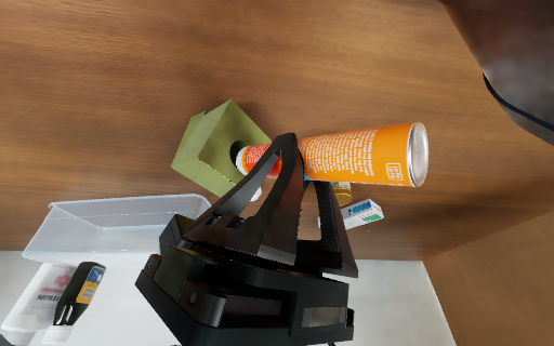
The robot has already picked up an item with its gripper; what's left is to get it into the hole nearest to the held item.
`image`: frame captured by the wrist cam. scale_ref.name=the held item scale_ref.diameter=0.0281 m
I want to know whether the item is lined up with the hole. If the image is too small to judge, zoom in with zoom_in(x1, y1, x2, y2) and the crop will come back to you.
zoom_in(210, 70, 370, 230)
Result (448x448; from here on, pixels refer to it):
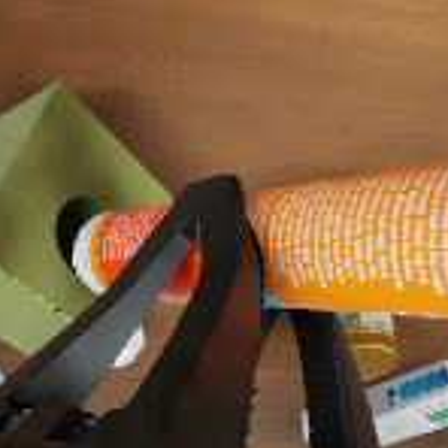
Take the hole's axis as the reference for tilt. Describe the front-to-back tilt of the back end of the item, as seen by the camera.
Leaning toward the camera
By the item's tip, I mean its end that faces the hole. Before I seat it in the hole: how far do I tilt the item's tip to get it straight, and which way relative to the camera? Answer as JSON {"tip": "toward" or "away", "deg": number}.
{"tip": "toward", "deg": 10}
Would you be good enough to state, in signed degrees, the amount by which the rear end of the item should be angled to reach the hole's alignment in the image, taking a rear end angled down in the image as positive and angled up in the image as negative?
-6°
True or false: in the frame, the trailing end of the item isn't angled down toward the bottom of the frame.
False
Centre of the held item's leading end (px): x=110, y=254
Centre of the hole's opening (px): x=91, y=238
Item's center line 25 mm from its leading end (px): x=156, y=252
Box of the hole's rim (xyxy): [55, 195, 123, 280]
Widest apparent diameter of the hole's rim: 87 px
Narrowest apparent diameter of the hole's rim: 65 px
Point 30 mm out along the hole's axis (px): x=154, y=220
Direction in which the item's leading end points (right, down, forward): [-0.66, -0.02, 0.75]
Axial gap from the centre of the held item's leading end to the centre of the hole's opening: 7.1 mm
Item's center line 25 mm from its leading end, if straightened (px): x=165, y=241
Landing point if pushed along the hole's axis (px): x=96, y=258
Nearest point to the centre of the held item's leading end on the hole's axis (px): x=105, y=234
